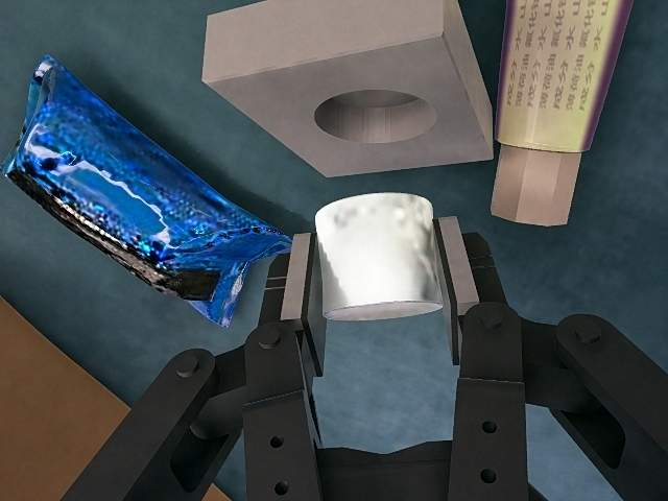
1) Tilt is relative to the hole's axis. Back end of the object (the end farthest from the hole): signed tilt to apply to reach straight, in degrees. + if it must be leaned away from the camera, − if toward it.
2°
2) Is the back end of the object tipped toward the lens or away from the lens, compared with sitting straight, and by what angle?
Toward the lens, 2°
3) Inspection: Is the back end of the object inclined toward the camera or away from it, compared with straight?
The back end is inclined 2° toward the camera.
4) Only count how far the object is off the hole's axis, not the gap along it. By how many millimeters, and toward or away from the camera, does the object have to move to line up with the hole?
6.0 mm toward the camera.
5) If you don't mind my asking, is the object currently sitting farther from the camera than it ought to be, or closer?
farther
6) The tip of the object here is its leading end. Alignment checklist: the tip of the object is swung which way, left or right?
left
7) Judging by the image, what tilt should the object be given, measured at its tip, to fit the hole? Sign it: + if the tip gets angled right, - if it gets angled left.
6°
